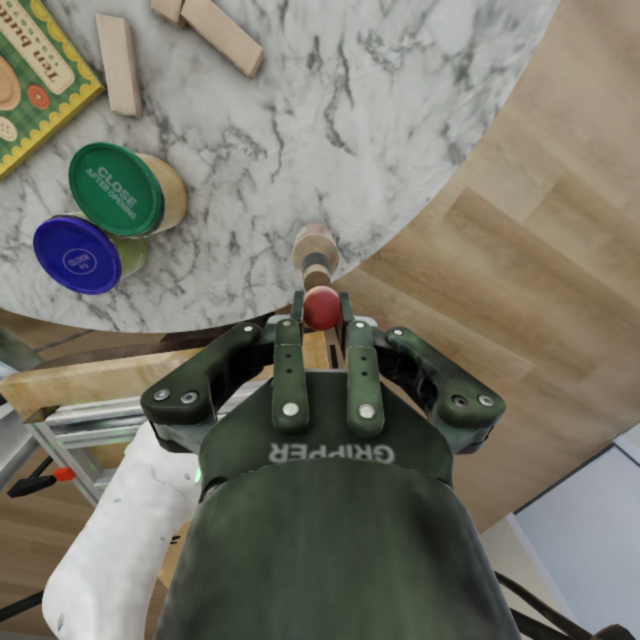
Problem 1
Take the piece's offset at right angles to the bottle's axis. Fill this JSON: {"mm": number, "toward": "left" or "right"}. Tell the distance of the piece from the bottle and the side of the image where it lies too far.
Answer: {"mm": 1.8, "toward": "right"}
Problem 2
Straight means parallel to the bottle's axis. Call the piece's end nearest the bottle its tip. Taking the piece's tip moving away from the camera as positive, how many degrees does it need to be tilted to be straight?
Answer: -9°
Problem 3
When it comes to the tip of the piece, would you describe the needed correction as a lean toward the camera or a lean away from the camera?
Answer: Toward
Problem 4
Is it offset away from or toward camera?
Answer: Away
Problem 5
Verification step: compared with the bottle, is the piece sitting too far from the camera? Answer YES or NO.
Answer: YES
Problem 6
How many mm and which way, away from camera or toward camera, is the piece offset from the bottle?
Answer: 2.4 mm away from the camera.
